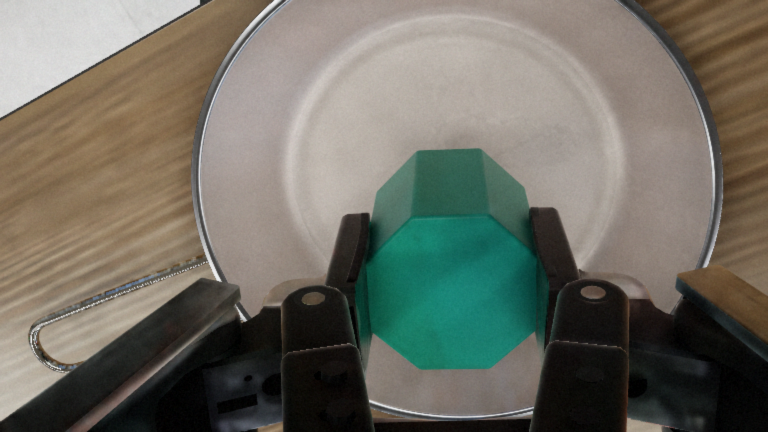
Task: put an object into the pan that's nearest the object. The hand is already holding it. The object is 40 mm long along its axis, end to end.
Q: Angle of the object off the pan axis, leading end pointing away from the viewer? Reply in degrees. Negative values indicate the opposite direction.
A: +1

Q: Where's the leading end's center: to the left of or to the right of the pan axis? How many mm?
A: right, 1.2 mm

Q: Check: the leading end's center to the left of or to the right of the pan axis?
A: right

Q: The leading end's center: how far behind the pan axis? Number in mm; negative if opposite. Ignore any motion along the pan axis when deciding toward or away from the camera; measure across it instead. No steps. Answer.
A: -0.6

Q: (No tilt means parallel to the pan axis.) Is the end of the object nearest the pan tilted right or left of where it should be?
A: left
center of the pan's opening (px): (446, 212)
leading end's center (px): (450, 217)
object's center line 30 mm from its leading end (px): (452, 274)
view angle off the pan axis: 25°
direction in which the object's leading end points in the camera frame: [0.07, -0.42, 0.91]
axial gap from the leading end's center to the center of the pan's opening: 4.1 mm
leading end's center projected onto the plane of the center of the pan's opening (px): (451, 210)
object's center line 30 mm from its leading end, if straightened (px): (444, 275)
